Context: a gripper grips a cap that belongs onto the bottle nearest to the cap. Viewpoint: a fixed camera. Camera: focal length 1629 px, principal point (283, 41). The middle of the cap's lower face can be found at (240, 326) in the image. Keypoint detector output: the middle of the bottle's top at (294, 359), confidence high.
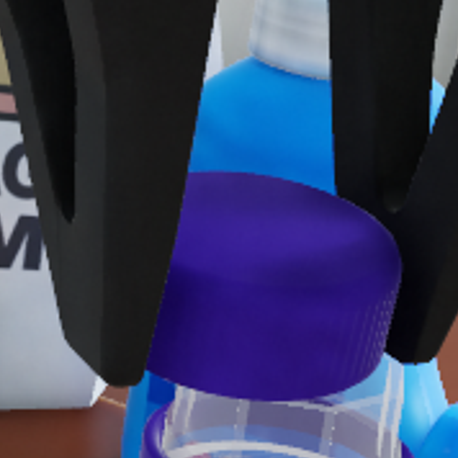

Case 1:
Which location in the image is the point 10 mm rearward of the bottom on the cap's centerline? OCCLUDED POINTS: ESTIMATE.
(255, 237)
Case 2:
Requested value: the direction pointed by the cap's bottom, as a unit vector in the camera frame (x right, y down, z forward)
[-0.16, 0.94, 0.30]
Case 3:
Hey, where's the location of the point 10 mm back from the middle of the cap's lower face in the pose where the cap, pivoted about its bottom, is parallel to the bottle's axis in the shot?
(254, 233)
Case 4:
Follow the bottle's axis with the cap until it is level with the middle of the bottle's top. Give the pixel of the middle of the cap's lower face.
(235, 357)
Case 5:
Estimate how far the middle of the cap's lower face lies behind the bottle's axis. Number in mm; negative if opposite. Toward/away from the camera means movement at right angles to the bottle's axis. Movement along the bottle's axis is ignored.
-1.8
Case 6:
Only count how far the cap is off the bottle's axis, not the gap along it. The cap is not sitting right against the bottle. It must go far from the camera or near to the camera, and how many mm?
Far from the camera, by 1.8 mm.
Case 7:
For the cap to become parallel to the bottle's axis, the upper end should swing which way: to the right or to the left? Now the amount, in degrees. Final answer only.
1° left
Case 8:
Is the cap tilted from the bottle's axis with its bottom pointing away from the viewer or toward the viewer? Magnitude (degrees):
7° away
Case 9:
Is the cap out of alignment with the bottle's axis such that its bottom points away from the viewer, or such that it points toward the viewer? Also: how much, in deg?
7° away
